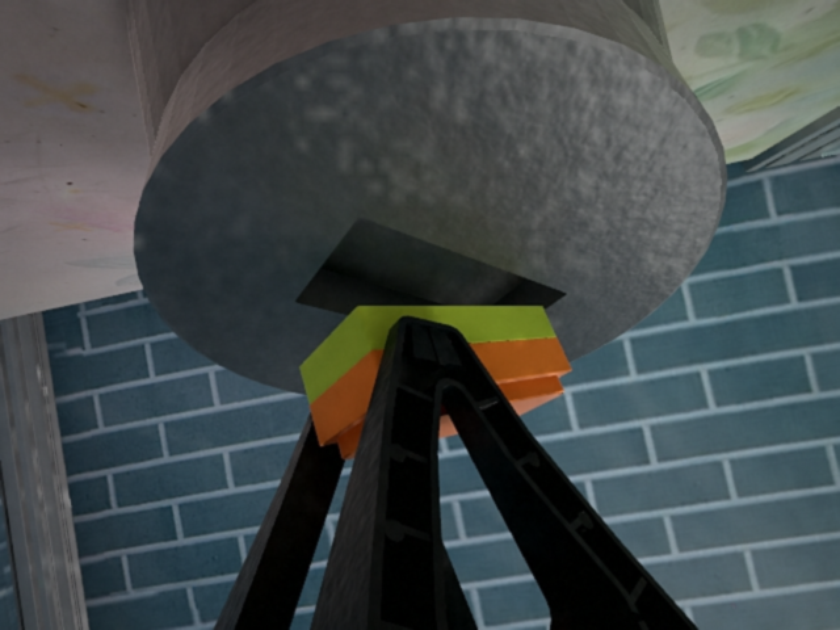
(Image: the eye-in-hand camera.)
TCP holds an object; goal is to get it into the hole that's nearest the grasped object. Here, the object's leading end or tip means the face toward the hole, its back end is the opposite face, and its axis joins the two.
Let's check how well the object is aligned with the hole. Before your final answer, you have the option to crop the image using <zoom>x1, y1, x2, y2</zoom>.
<zoom>150, 90, 650, 590</zoom>
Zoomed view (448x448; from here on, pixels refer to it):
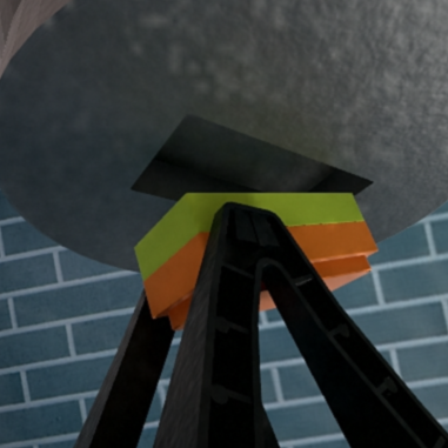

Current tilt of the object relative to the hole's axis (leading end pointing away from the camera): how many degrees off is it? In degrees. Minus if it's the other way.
-11

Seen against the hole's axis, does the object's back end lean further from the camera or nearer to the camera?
further

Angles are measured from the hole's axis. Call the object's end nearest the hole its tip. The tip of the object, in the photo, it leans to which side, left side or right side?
left

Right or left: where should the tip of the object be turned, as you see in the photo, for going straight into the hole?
right
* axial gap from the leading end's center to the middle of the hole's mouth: 11.2 mm
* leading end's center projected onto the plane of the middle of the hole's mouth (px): (246, 187)
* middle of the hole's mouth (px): (257, 185)
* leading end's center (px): (251, 218)
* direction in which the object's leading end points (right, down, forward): [-0.32, -0.87, 0.36]

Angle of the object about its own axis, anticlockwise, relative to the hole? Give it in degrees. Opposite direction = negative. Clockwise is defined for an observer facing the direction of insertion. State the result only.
0

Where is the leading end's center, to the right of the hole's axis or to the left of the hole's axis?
left

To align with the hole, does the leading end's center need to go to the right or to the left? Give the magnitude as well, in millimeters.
3.4 mm right
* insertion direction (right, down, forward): [-0.11, -0.84, 0.53]
